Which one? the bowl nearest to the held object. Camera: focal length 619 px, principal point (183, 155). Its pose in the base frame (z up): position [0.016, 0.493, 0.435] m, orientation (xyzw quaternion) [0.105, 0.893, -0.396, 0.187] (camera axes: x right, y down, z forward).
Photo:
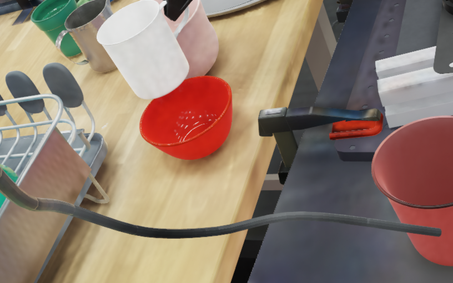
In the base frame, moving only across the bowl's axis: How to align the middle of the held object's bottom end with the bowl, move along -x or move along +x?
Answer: -x
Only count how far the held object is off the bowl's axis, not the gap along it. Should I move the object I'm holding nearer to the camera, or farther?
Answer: I should move it nearer.
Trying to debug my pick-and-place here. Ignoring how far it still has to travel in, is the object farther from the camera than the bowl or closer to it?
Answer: Farther
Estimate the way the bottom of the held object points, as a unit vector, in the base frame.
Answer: [-0.01, 0.01, -1.00]
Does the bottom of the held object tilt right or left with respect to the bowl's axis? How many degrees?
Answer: right, 0.5°
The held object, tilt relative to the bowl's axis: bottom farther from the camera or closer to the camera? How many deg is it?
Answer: closer, 0.9°
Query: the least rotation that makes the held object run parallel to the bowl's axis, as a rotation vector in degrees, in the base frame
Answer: [-1, -1, 0]
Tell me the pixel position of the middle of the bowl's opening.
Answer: (184, 109)
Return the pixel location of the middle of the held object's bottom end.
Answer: (162, 79)
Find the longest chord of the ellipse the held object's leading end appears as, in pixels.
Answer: 59 px
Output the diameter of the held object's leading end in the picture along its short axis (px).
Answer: 30 px
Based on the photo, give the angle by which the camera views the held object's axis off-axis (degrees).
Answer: 59.8°
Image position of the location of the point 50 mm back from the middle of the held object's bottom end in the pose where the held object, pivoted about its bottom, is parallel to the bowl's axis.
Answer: (141, 44)
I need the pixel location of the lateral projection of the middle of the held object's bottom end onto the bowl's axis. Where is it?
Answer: (174, 90)
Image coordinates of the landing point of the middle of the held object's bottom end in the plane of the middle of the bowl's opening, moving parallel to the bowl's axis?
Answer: (173, 97)
